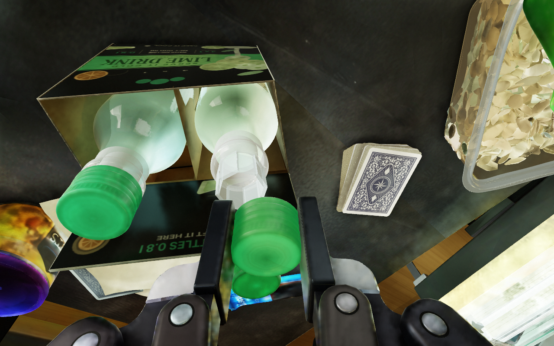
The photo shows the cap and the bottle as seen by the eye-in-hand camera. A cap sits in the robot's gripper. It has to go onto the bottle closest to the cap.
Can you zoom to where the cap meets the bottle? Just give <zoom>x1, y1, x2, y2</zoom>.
<zoom>220, 150, 380, 310</zoom>
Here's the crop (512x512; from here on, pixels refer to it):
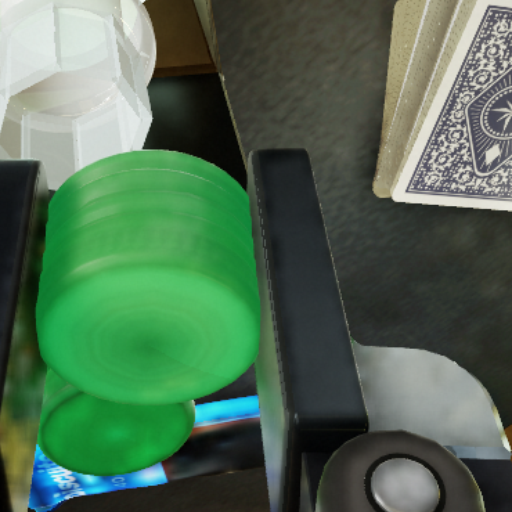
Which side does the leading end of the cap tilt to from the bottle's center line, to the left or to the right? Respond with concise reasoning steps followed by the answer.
Leading end at (150, 219)
10 mm back along its center line: (150, 283)
If it were straight, that would be at (160, 280)
The difference has a component of 10.6 px to the left
At about 8.91 px/mm, that's 10.6 / 8.91 = 1.2 mm
Its tail end leans asin(1.2 / 10) = 7° that way, so its leading end points to the right
Answer: right
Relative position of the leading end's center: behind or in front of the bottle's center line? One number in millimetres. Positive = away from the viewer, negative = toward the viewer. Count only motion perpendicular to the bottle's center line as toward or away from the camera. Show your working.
Leading end at (150, 219), bottle at (68, 130)
Gap along the axis ≈ 7.0 mm
Pushed straight on, it lands at (144, 182)
Its miss has a component of 60.2 px away from the viewer
Scale that way ≈ 6.3 px/mm
Offset = 60.2 / 6.3 = 9.6 mm
Answer: 9.6
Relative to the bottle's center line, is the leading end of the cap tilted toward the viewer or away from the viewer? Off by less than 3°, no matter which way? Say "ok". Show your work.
Leading end at (150, 219)
10 mm back along its center line: (150, 283)
If it were straight, that would be at (160, 280)
The difference has a component of 2.5 px away from the viewer
At about 6.27 px/mm, that's 2.5 / 6.27 = 0.4 mm
Its tail end leans asin(0.4 / 10) = 2° that way, so its leading end points toward the viewer
Answer: ok
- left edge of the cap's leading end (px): (47, 224)
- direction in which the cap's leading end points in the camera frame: [-0.02, -0.59, 0.81]
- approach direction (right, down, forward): [-0.14, -0.55, 0.83]
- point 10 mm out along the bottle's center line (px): (71, 184)
